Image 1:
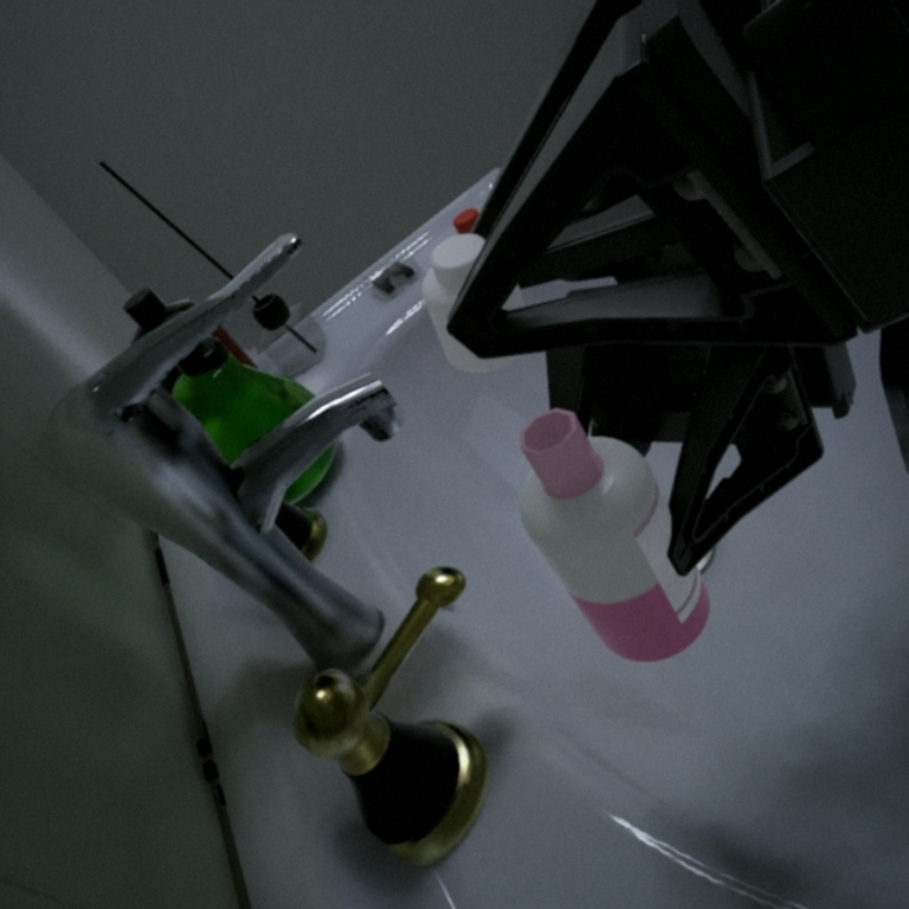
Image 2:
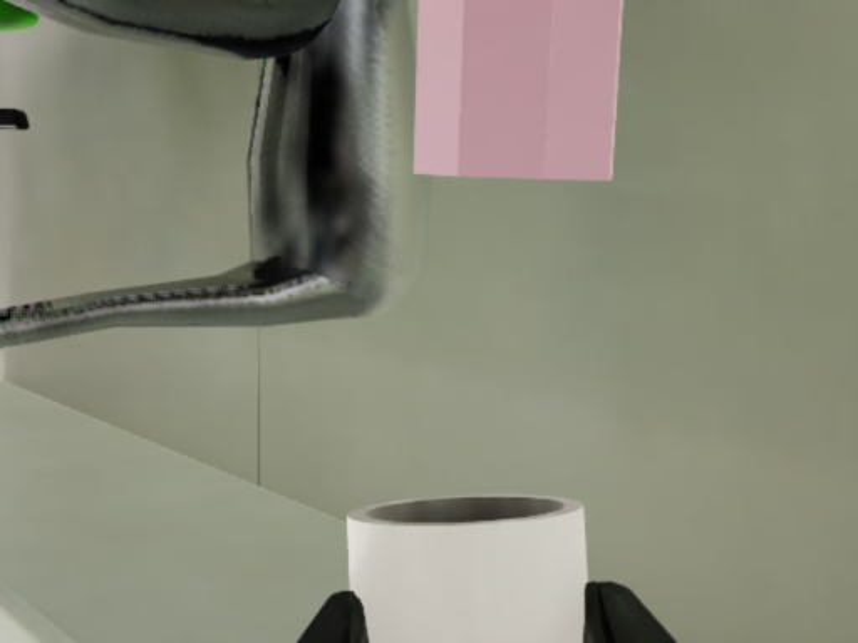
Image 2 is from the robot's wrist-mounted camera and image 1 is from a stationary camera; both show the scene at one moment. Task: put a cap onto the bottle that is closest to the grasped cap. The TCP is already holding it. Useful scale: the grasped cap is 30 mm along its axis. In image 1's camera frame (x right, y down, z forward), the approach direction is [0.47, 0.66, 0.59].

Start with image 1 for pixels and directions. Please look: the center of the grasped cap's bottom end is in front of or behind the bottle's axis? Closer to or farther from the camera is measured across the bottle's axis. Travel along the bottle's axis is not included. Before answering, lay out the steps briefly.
Image 1: leading end at (487, 341), bottle at (547, 430)
Image 2: leading end at (464, 508), bottle at (515, 177)
Let g be the gap along the axis, d the offset away from image 1's camera, and s the offset to the right in image 1
s ≈ -2.0 mm
In image 1 it looks 28.8 mm out along the axis: 0.78 g + 0.63 d = 28.8
In image 2 it looks -3.7 mm across the axis (right is positive): -0.92 d - 0.39 s = -3.7
Solving: g = 33.0 mm, d = 4.9 mm
Answer: Behind
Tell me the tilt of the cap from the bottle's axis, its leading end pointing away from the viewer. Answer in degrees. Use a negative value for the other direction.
10
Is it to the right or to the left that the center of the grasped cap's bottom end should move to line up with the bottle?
Right
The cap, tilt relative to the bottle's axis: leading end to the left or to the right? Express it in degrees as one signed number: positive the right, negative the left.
-9
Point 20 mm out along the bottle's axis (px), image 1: (519, 381)
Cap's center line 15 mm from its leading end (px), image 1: (473, 297)
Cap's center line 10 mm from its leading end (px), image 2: (469, 609)
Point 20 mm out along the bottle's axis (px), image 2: (506, 391)
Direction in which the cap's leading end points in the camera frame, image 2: [-0.05, -1.00, 0.07]
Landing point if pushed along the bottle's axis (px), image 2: (476, 175)
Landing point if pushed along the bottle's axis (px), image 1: (536, 425)
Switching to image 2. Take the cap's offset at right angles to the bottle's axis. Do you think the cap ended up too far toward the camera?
No
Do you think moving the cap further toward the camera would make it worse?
No
